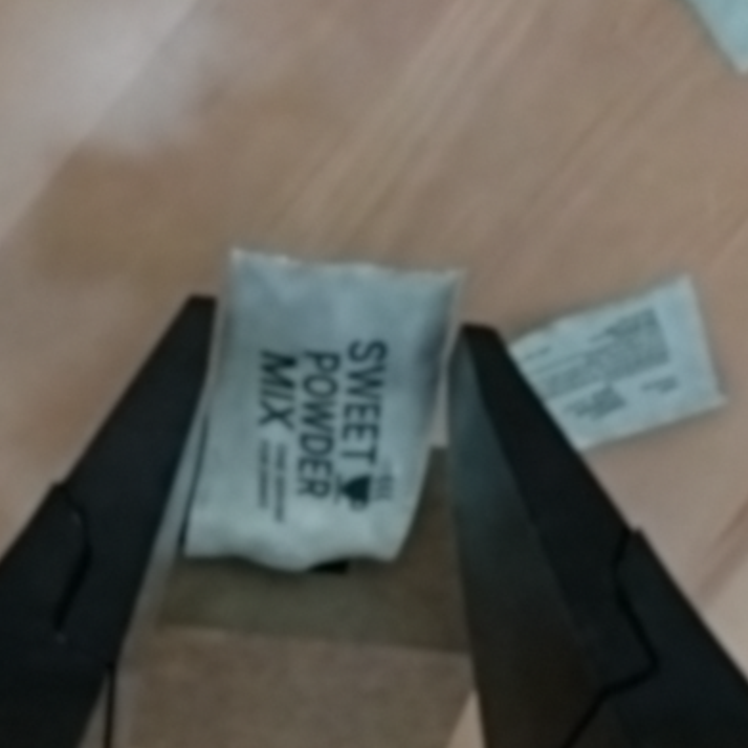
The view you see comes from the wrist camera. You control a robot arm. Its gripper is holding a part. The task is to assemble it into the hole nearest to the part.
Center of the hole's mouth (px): (253, 544)
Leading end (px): (289, 560)
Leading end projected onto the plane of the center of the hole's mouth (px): (288, 566)
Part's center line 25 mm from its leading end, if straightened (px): (318, 452)
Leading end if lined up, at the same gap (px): (255, 539)
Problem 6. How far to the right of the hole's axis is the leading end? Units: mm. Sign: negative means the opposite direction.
6
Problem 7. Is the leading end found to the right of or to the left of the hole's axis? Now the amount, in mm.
Right, 6 mm
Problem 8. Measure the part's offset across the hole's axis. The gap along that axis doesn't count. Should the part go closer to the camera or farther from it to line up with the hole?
Farther
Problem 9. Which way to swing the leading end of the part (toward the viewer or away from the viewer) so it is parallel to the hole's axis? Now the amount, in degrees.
Away, 1°
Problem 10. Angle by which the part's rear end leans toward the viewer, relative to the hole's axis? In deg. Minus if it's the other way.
-1
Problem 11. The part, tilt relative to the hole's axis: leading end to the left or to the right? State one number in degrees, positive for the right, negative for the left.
2
